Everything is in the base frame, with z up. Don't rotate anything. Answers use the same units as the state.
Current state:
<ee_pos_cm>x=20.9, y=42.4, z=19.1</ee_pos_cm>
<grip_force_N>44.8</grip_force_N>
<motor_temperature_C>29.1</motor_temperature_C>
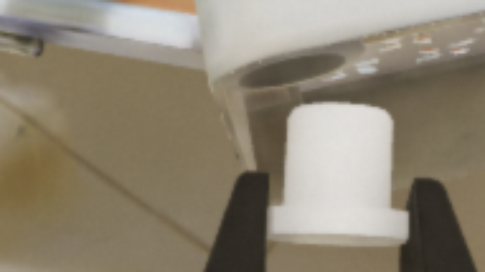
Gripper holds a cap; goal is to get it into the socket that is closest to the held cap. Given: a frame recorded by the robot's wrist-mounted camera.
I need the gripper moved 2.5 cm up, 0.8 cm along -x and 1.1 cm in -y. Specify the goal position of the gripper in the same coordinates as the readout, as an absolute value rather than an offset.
x=20.1, y=41.3, z=21.6
